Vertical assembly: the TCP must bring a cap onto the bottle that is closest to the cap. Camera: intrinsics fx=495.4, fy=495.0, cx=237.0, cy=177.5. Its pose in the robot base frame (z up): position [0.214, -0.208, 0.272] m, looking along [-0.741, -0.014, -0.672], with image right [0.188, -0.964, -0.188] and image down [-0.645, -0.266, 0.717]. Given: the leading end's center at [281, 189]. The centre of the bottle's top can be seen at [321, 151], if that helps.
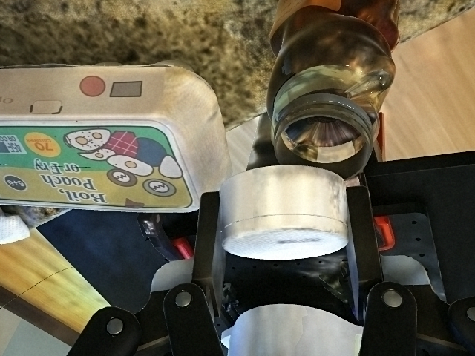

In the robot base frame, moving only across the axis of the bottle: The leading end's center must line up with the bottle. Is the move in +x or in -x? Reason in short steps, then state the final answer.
Move right ≈ 11.2 mm, along [0.19, -0.98, 0.00]
Move away from the camera ≈ -1.1 mm, along [-0.98, -0.19, 0.00]
x: 11.2 × 0.19 + -1.1 × -0.98 = 3.2 mm
Answer: +x
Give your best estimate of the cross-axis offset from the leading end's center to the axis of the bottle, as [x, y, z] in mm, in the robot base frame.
[3.2, -10.8, 0.0]
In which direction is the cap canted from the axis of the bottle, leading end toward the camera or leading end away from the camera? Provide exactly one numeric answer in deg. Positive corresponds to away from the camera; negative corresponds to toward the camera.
-22
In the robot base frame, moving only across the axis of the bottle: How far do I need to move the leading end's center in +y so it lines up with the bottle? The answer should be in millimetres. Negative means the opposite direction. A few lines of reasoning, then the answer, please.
Move right ≈ 11.2 mm, along [0.19, -0.98, 0.00]
Move away from the camera ≈ -1.1 mm, along [-0.98, -0.19, 0.00]
y: 11.2 × -0.98 + -1.1 × -0.19 = -10.8 mm
Answer: -10.8
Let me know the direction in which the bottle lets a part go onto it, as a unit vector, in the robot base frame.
[0.00, 0.00, -1.00]
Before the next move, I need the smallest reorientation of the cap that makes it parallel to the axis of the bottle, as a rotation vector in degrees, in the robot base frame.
[-15, 19, 0]
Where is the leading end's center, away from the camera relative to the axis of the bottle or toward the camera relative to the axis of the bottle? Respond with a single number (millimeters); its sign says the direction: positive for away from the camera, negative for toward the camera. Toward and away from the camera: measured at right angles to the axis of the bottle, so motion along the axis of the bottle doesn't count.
1.1
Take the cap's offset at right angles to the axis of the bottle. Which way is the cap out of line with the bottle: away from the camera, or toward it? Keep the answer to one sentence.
It is out of line away from the camera.
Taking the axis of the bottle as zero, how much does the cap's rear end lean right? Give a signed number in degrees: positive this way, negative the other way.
11
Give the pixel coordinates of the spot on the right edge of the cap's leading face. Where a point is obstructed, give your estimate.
[345, 187]
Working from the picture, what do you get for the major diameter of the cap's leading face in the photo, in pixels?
126 px
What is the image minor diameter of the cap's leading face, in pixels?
44 px
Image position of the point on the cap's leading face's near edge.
[288, 164]
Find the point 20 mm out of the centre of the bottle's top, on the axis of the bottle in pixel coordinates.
[316, 194]
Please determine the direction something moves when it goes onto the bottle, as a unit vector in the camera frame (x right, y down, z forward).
[0.19, -0.72, 0.67]
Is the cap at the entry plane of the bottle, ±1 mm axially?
no
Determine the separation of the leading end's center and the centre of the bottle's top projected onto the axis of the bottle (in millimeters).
19.2 mm
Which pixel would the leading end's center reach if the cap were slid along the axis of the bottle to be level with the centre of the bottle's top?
[288, 149]
